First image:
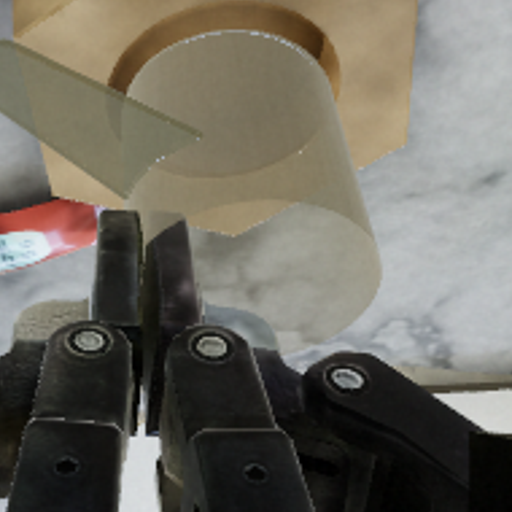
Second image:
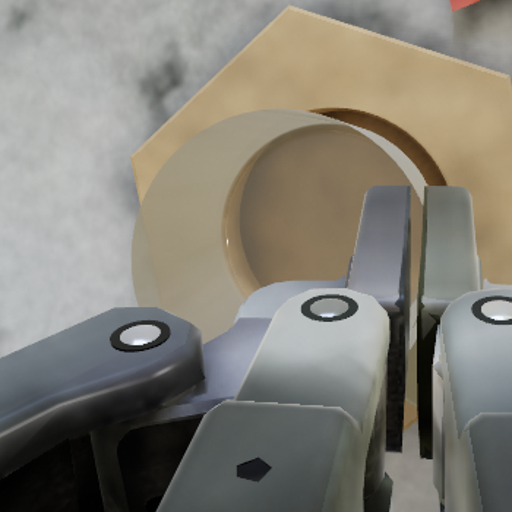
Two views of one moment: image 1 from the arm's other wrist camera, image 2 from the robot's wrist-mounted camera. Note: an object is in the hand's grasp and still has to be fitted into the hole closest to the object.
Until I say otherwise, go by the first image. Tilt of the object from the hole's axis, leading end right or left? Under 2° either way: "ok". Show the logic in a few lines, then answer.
Leading end at x=226, y=106
30 mm back along its center line: x=242, y=213
If it were straight, that would be at x=249, y=212
The difference has a component of 7.3 px left
At about 5.29 px/mm, that's 7.3 / 5.29 = 1.4 mm
Its rear end leans asin(1.4 / 30) = 3° that way, so its leading end points right
Final answer: Right
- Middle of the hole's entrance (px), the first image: x=223, y=95
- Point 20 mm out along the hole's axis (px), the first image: x=238, y=162
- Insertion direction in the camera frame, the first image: [-0.10, -0.69, 0.72]
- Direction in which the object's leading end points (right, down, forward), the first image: [-0.05, -0.69, 0.72]
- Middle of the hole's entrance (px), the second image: x=333, y=230
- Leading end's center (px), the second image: x=329, y=232
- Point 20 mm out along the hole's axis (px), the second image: x=311, y=241
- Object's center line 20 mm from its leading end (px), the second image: x=312, y=242
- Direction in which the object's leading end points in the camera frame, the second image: [0.15, -0.05, 0.99]
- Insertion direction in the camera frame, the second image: [0.19, -0.06, 0.98]
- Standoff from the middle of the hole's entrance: 3.4 mm
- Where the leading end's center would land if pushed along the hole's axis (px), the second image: x=333, y=230
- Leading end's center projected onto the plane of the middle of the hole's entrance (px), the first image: x=223, y=95
